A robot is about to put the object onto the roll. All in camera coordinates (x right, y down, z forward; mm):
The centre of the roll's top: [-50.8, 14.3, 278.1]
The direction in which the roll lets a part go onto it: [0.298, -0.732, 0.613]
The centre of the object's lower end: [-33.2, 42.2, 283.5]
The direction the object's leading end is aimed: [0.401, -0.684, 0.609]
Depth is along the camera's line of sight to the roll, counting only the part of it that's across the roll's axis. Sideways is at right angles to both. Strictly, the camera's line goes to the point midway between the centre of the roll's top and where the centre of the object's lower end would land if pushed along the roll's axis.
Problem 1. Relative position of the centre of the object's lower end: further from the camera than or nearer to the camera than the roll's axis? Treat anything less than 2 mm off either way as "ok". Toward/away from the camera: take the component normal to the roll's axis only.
Further
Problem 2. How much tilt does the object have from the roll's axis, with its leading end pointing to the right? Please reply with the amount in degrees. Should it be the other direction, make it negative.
+7
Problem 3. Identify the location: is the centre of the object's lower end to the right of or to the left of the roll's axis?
Right
